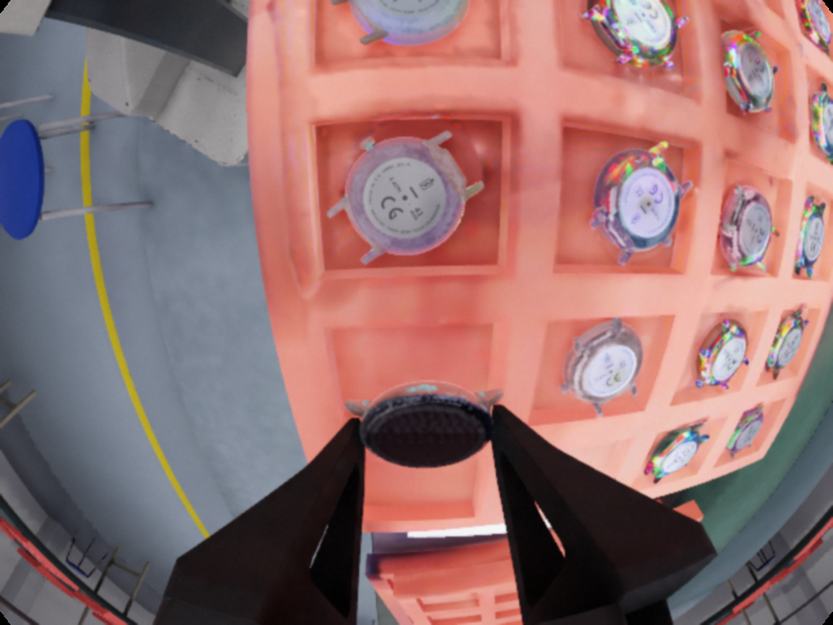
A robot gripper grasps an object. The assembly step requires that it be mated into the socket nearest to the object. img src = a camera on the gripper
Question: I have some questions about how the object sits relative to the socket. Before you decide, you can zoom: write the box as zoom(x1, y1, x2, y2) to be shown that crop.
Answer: zoom(230, 160, 590, 520)
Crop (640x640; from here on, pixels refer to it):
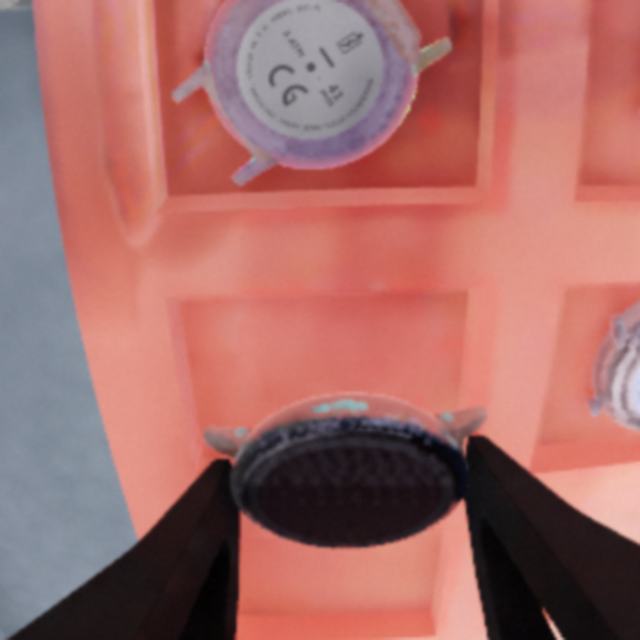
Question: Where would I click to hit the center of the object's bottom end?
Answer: (348, 450)
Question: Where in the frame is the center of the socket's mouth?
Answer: (325, 400)
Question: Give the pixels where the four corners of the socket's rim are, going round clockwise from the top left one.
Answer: (162, 294), (482, 286), (462, 481), (197, 487)
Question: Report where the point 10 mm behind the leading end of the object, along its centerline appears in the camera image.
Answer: (349, 495)
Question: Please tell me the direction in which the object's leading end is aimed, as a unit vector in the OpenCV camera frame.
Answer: [-0.01, -0.60, 0.80]
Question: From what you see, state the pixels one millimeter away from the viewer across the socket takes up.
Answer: 3.5
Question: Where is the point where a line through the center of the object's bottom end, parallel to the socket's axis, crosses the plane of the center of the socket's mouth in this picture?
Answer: (345, 374)
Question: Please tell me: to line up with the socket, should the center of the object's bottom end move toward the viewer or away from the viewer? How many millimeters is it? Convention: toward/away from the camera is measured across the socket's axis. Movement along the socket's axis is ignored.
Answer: 6.9 mm away
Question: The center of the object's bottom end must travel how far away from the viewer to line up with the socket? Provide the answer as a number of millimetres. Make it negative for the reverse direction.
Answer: 6.9
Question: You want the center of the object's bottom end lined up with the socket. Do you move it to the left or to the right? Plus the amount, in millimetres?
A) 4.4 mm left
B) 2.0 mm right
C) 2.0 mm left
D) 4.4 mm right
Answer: A
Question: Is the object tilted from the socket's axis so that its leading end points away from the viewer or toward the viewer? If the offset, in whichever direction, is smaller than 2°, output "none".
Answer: toward
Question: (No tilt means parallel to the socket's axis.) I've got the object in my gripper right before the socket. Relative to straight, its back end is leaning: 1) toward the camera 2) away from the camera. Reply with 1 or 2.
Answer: 2
